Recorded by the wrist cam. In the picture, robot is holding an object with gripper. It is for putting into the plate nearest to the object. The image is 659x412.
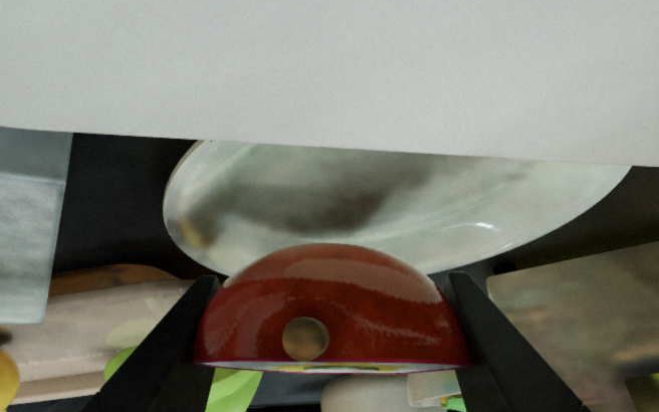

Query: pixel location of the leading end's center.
(328, 249)
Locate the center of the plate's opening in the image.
(387, 215)
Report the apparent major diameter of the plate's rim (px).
453
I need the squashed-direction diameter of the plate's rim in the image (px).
197
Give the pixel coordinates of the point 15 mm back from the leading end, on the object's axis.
(330, 315)
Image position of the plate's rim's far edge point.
(391, 278)
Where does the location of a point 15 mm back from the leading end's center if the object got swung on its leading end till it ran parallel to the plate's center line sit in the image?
(338, 313)
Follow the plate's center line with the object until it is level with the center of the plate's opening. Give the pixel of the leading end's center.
(325, 232)
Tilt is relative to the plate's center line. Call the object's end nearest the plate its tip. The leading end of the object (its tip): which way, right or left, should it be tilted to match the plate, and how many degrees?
Left, 8°
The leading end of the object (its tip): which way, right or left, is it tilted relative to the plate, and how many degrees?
Right, 8°
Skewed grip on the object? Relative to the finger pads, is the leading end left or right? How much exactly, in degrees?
1° left
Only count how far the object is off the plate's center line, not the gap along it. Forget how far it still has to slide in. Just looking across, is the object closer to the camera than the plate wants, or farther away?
farther away
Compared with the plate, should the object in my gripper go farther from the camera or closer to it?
It should go closer to the camera.
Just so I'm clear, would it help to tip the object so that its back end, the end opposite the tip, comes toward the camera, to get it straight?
Yes
